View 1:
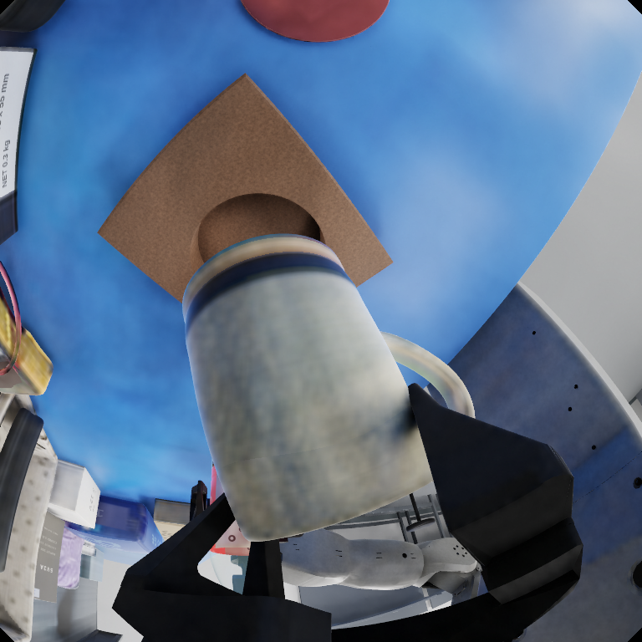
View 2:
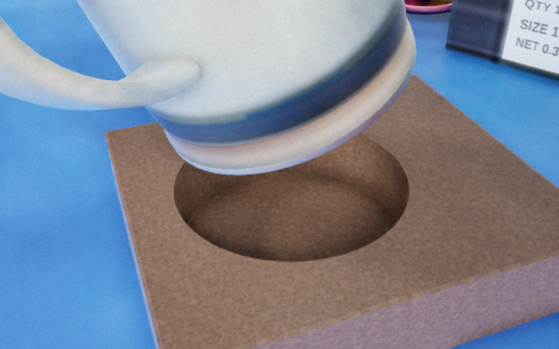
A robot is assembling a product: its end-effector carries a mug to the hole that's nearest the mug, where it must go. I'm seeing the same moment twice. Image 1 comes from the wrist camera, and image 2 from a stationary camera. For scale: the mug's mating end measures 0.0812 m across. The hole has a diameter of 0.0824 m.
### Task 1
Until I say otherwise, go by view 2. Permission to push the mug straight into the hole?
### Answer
Not yet. Tilt the mug's back end 20.2 deg right and 7.4 deg farther from the camera, pivoting on its leading end. Move the mug 1 mm right and 4 mm farther from the camera. Then push it straight in.
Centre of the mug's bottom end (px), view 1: [265, 299]
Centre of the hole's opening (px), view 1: [258, 259]
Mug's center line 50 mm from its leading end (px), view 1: [297, 392]
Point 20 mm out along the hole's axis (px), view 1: [257, 277]
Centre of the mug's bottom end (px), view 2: [286, 81]
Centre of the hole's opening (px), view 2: [291, 180]
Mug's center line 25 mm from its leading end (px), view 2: [255, 11]
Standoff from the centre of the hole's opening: 41 mm
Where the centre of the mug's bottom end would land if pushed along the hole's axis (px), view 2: [287, 187]
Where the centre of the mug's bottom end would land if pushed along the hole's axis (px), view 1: [264, 259]

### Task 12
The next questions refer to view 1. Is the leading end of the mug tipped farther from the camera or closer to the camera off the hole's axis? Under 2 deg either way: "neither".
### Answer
Closer
